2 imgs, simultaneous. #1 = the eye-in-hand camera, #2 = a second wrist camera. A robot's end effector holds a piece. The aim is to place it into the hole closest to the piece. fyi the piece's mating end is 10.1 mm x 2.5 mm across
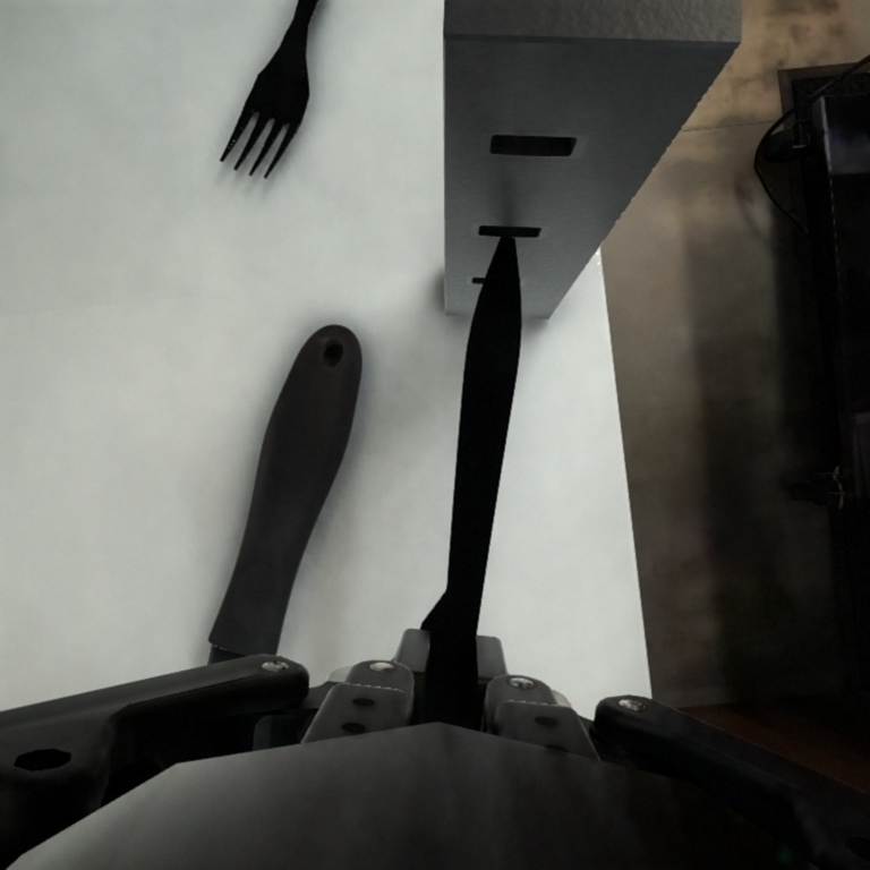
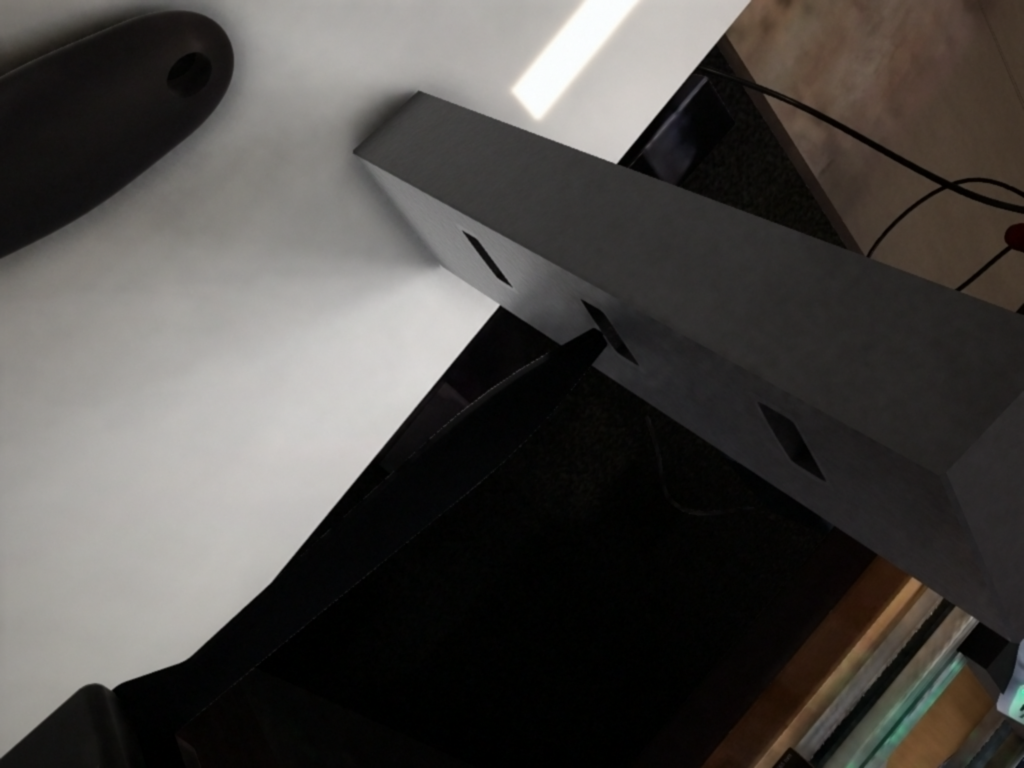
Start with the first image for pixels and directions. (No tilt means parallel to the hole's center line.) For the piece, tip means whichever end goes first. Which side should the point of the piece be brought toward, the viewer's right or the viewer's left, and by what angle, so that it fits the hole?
The viewer's left, 4°
